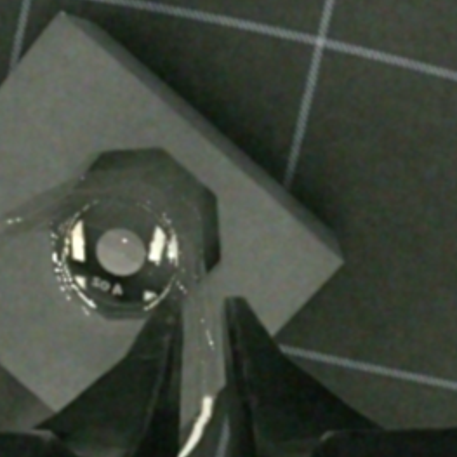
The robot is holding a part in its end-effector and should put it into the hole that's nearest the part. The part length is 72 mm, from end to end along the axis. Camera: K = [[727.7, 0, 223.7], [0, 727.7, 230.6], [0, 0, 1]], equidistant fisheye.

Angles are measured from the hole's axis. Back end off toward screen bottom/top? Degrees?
Toward screen bottom, 8°

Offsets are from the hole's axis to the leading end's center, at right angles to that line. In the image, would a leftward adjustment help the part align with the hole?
No

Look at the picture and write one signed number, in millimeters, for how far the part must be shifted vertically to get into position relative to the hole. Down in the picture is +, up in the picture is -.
-1.1 mm
